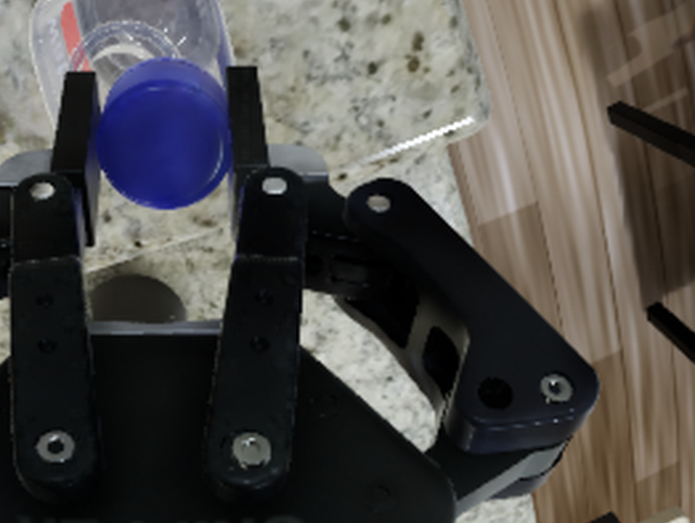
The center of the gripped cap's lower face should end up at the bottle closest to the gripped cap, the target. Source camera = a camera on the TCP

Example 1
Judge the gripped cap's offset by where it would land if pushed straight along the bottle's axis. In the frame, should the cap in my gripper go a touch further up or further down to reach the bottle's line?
up

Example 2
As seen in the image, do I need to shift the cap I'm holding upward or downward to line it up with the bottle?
upward

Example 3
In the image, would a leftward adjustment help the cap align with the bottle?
Yes

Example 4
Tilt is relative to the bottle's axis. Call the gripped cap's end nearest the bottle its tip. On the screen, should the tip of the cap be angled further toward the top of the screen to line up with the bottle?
No
